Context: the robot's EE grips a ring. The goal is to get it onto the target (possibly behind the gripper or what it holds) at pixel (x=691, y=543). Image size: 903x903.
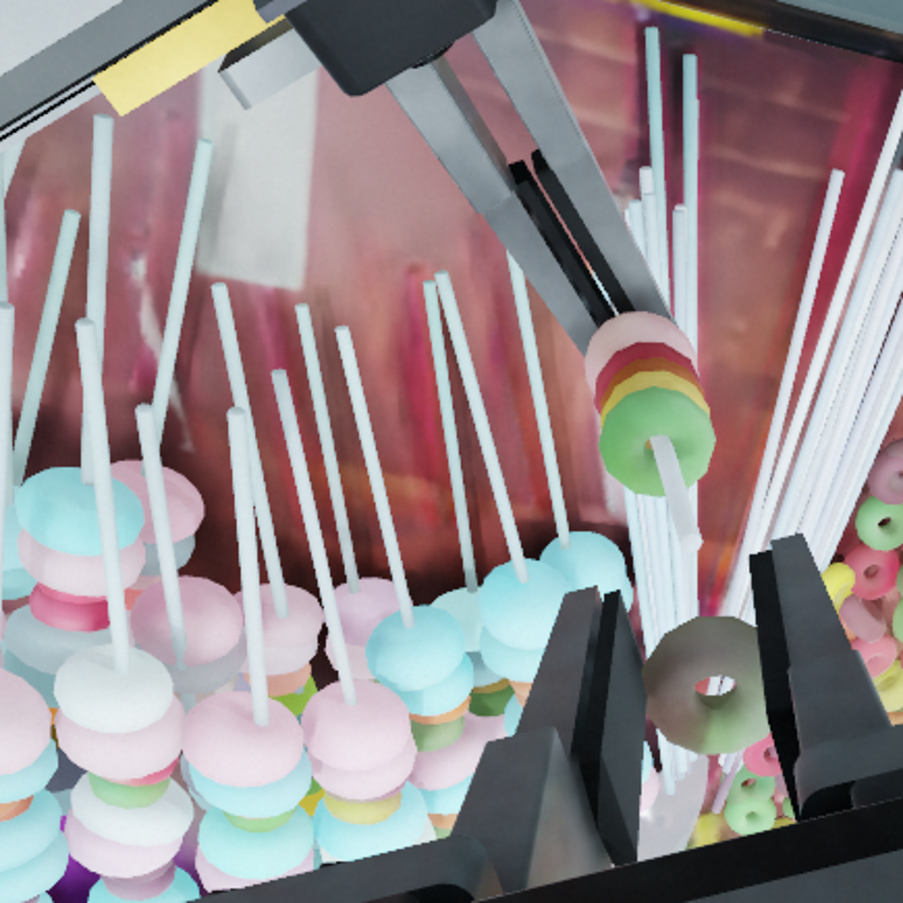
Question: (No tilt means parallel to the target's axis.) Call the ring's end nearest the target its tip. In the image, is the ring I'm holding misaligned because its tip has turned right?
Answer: Yes
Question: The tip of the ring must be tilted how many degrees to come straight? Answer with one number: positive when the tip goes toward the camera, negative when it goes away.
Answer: +3°
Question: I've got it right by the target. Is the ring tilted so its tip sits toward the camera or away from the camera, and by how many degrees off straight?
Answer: Tip away from the camera, 3°
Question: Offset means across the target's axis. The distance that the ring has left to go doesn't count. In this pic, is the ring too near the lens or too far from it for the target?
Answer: Too far
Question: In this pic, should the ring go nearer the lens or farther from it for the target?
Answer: Nearer
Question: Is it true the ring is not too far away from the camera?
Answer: No
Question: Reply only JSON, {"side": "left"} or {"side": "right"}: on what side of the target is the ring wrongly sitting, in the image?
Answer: {"side": "left"}
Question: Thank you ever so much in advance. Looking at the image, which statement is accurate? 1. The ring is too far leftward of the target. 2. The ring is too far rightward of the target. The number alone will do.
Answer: 1
